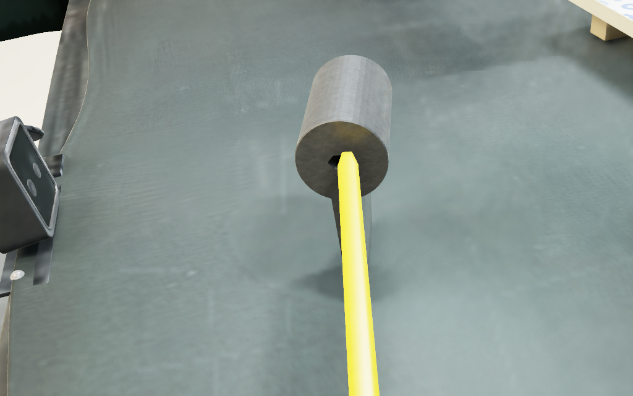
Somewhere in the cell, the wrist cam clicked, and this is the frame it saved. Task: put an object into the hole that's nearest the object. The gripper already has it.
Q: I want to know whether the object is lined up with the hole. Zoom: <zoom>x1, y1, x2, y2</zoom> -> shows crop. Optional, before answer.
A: <zoom>280, 100, 390, 210</zoom>
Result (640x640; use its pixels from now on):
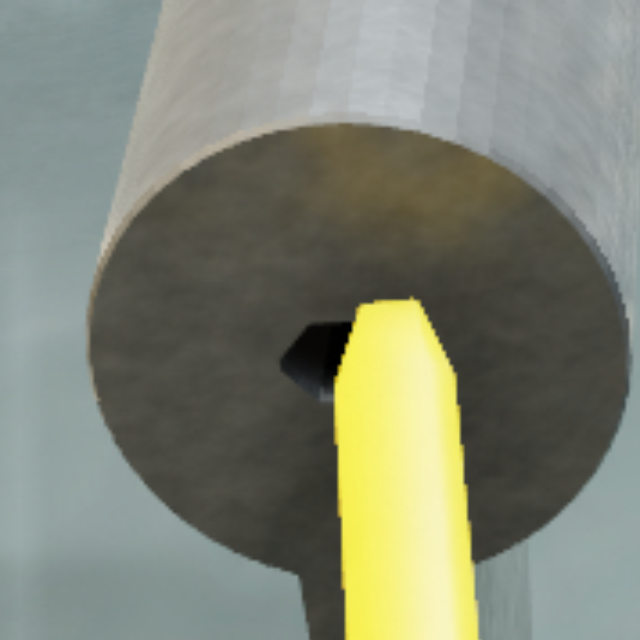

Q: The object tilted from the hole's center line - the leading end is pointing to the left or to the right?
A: Left

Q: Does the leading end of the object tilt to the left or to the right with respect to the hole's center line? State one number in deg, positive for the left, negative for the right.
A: 6

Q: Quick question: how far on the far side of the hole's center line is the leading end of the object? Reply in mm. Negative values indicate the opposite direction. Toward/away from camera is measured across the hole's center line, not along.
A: -7

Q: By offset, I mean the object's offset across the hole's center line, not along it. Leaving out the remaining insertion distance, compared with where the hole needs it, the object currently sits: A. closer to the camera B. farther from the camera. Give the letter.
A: A

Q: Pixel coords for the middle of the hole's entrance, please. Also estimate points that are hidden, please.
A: [356, 361]

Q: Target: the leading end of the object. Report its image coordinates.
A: [389, 305]

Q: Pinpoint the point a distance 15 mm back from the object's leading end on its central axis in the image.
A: [399, 455]

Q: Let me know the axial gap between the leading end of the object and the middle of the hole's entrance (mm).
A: 4 mm

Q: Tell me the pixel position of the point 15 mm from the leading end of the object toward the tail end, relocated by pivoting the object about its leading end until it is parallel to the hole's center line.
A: [368, 452]

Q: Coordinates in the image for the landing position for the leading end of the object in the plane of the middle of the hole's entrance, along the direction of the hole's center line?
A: [394, 268]
